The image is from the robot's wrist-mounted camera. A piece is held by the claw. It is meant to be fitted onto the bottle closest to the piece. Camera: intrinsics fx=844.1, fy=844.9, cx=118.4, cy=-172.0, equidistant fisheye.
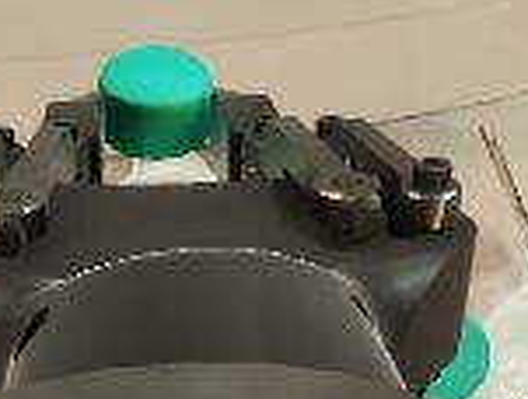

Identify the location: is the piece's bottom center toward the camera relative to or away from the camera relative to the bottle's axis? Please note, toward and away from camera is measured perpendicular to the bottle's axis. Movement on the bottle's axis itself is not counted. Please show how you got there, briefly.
Bottom at (154, 125), bottle at (169, 176)
Gap along the axis ≈ 37.0 mm
Pushed straight on, it lands at (159, 188)
Its miss has a component of 11.3 px toward the camera
Scale that way ≈ 2.77 px/mm
Offset = 11.3 / 2.77 = 4.1 mm
Final answer: toward
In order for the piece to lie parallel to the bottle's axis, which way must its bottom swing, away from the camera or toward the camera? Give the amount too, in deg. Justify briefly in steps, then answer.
If it were straight, the piece would be seen about 33° from end-on
It's seen about 52° from end-on
Its tail end leans 52 - 33 = 19° away from the camera, so its bottom points toward the camera
Final answer: away, 19°
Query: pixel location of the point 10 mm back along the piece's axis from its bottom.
(155, 96)
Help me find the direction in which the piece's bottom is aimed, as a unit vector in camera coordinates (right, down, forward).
[0.01, 0.95, 0.31]
